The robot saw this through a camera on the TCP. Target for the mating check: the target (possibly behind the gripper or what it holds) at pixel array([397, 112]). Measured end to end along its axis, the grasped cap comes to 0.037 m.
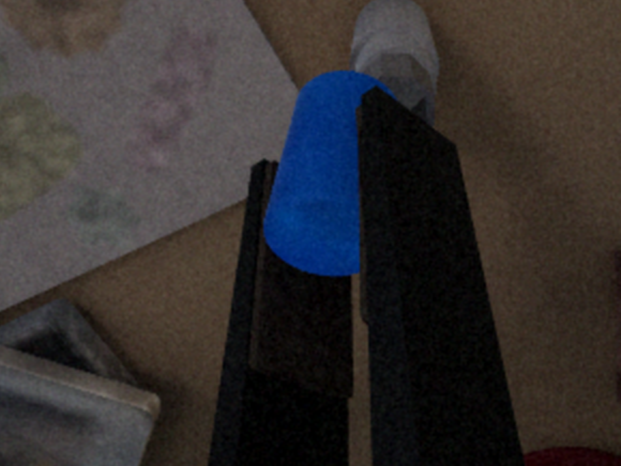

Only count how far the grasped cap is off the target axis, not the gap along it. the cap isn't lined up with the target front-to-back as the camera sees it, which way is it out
forward, toward the camera
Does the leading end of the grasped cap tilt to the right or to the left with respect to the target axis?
Right
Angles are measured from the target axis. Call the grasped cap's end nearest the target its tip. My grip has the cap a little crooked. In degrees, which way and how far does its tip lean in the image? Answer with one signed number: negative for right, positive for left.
-4°
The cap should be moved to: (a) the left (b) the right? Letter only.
b
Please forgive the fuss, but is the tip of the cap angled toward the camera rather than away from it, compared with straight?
Yes
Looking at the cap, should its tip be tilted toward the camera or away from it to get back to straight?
away
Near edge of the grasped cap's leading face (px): (346, 69)
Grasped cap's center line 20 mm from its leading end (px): (336, 175)
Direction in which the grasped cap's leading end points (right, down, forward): [0.10, -0.67, 0.74]
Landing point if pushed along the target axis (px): (349, 105)
